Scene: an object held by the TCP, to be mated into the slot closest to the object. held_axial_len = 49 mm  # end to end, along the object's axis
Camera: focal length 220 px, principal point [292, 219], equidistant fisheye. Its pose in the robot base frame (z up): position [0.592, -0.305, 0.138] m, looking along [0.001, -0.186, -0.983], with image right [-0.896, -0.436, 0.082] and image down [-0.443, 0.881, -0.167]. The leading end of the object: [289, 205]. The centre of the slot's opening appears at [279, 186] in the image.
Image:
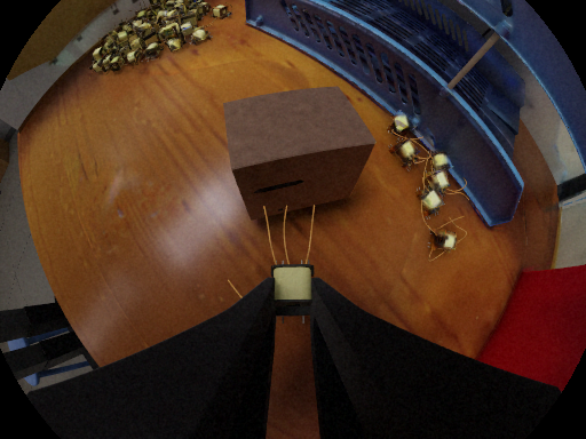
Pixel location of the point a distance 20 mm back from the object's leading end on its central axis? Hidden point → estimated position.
[289, 247]

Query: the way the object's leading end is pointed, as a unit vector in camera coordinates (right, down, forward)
[-0.01, -0.85, 0.52]

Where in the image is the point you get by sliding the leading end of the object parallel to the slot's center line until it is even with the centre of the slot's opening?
[283, 185]

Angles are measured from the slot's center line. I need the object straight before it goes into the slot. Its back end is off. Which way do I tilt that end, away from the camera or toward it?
Away from the camera.

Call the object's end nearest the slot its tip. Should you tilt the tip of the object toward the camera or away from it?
toward

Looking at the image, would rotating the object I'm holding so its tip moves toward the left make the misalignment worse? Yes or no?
No

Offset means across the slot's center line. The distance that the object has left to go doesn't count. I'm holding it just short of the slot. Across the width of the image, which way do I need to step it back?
To the left.

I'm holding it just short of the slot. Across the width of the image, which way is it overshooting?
To the right.

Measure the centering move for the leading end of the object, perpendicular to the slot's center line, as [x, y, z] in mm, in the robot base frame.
[1.5, 1.3, 0.0]

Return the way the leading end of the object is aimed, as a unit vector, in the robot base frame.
[0.39, -0.84, -0.37]
